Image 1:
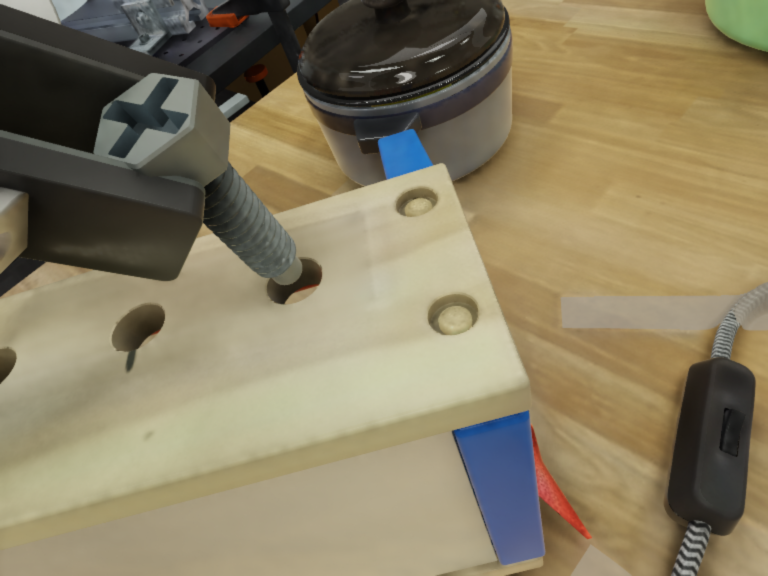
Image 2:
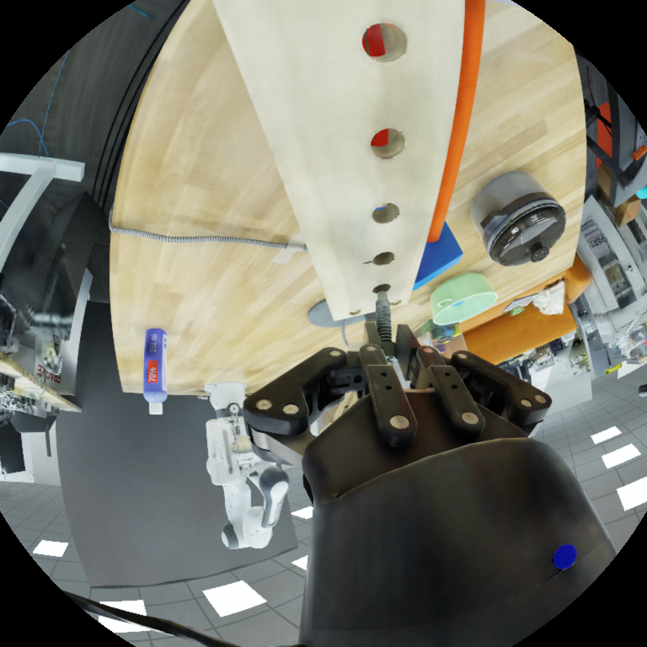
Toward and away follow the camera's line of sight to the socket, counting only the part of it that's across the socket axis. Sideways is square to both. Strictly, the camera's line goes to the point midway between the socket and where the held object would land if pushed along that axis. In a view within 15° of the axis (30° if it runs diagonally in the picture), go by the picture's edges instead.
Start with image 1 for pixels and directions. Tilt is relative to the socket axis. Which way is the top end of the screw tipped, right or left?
It's tipped left.

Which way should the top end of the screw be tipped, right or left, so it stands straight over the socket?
It should be tipped right.

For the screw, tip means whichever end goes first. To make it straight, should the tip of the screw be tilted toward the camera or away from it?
The tip should be tilted 11° toward the camera.
